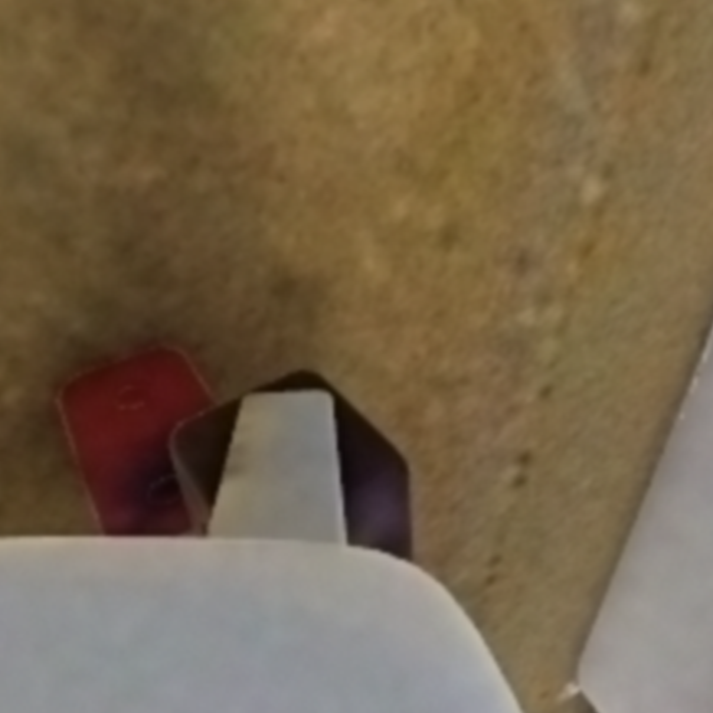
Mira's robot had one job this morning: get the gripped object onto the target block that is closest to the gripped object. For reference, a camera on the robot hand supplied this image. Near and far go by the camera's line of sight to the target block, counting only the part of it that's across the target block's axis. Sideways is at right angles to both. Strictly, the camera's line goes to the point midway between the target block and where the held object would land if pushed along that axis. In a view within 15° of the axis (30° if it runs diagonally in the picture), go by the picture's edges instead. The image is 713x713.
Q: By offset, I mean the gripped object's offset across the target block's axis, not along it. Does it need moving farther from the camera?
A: Yes.
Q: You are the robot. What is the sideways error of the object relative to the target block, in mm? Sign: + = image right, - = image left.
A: +20.2 mm
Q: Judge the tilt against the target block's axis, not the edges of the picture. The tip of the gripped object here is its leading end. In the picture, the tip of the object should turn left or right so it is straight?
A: right
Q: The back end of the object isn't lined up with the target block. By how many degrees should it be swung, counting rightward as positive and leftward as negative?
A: -3°
